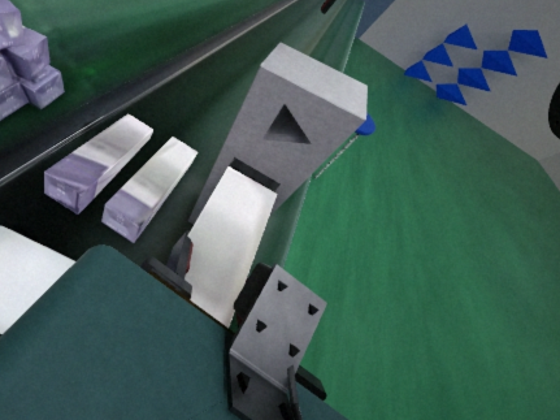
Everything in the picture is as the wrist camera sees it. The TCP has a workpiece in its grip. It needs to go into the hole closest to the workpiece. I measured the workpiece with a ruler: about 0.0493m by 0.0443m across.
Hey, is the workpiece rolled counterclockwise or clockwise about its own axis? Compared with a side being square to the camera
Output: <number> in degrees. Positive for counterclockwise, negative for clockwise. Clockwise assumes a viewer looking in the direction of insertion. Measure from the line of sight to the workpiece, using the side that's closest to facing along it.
-6
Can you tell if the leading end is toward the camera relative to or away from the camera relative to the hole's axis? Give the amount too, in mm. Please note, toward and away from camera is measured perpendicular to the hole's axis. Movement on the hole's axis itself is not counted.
Toward, 3.3 mm
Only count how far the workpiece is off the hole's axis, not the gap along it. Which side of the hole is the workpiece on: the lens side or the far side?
the lens side
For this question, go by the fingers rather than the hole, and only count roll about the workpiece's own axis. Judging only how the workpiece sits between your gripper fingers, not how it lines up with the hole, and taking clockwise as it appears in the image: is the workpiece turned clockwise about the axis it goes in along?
No
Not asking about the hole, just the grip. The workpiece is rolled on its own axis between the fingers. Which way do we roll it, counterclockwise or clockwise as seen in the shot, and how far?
Clockwise, 14°
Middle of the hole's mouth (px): [247, 183]
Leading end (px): [244, 191]
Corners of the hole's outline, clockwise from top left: [233, 156], [280, 184], [260, 207], [219, 182]
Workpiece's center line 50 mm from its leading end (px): [222, 236]
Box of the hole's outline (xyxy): [219, 156, 280, 207]
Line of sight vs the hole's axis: 49°
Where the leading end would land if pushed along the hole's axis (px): [249, 181]
